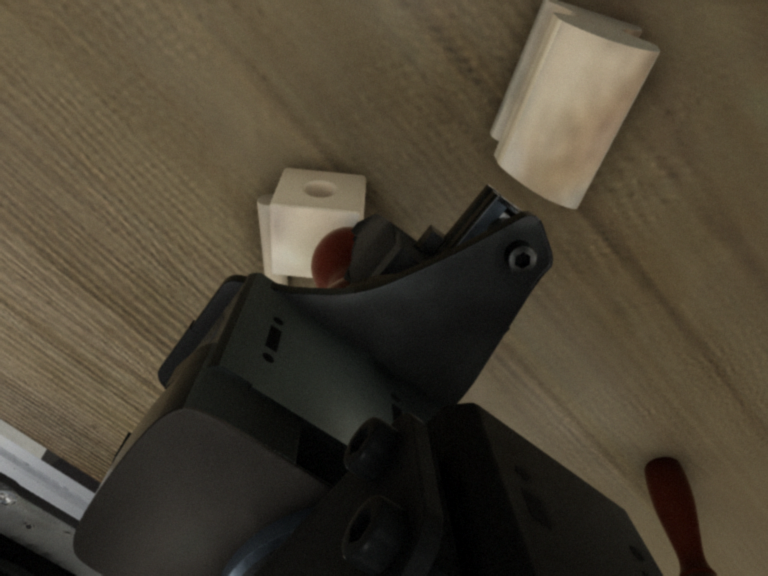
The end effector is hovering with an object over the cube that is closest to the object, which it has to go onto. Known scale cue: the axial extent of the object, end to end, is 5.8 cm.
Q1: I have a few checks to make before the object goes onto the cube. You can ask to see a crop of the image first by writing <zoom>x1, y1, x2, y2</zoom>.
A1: <zoom>230, 60, 550, 380</zoom>
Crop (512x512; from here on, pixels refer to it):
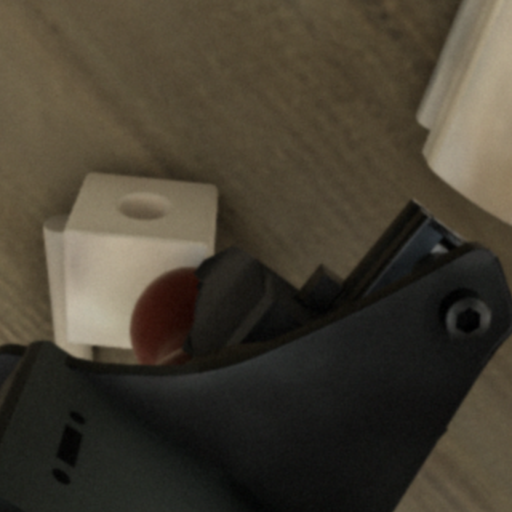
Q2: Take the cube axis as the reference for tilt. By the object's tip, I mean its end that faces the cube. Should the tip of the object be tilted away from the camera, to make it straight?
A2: No
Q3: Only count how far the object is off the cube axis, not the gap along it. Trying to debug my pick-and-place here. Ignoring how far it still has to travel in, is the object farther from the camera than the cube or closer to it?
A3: Closer
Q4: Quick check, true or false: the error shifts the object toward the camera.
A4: True
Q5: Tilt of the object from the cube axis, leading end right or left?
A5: Left
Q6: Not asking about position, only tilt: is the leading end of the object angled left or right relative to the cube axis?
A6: Left
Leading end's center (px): (189, 317)
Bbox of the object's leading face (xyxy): [133, 264, 244, 368]
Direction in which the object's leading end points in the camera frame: [-0.13, -0.41, 0.90]
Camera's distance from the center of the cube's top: 23.0 cm
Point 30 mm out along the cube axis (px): (108, 382)
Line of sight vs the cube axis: 34°
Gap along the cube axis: 10.1 mm
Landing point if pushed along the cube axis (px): (194, 291)
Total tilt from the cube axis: 17°
